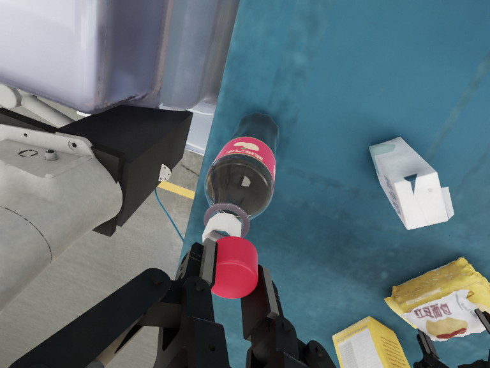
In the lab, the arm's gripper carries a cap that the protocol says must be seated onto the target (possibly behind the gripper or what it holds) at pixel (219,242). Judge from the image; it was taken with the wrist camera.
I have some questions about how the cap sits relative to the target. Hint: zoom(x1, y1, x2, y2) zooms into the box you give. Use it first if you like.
zoom(180, 190, 300, 310)
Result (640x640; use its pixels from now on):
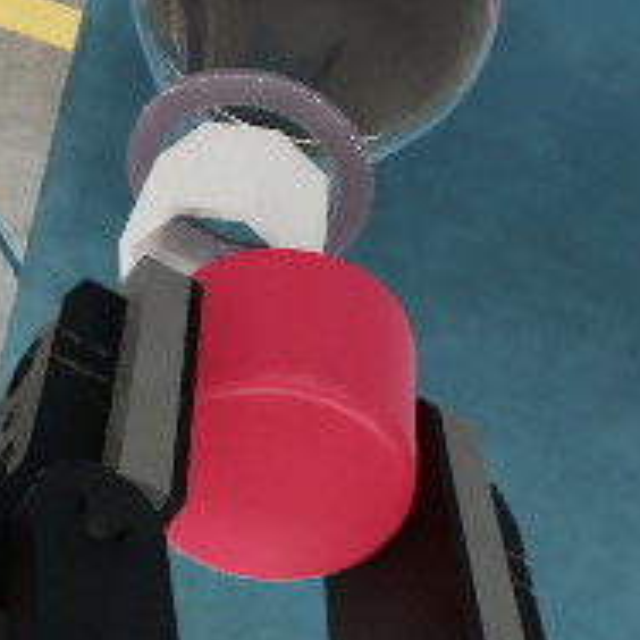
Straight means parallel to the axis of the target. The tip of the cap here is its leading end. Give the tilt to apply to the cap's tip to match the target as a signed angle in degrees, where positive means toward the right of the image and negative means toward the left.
+7°
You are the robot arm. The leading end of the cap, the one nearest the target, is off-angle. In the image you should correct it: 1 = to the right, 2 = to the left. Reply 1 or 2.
1
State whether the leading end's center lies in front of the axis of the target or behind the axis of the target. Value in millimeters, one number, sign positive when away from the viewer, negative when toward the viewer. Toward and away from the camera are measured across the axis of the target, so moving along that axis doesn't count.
-4
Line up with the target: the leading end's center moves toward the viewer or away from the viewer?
Away
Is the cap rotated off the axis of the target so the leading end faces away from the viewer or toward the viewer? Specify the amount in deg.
Away, 2 degrees
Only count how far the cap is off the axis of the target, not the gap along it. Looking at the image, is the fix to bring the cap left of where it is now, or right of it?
The fix is to bring it left.
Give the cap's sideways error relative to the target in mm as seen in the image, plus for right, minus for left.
+10 mm
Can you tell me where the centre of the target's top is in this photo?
(212, 283)
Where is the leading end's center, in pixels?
(283, 351)
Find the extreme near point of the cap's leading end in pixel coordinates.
(315, 251)
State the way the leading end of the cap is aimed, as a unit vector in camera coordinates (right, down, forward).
[0.03, -0.47, 0.88]
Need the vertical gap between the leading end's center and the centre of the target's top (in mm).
11 mm
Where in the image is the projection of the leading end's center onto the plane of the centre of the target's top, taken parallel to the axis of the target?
(300, 286)
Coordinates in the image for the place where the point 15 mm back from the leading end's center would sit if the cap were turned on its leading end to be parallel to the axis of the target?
(257, 450)
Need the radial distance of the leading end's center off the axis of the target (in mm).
11 mm
